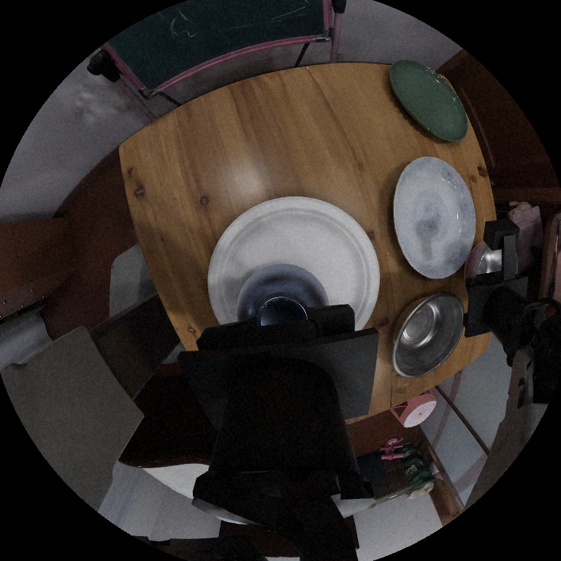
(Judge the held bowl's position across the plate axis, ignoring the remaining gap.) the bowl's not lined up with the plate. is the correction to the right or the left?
to the right

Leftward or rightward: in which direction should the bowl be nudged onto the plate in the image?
Rightward

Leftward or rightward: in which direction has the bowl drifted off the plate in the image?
Leftward

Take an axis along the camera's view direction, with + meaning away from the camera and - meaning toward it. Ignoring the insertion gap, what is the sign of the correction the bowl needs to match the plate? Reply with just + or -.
-

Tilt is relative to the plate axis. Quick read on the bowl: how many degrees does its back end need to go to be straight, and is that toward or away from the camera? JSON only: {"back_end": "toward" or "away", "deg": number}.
{"back_end": "away", "deg": 12}
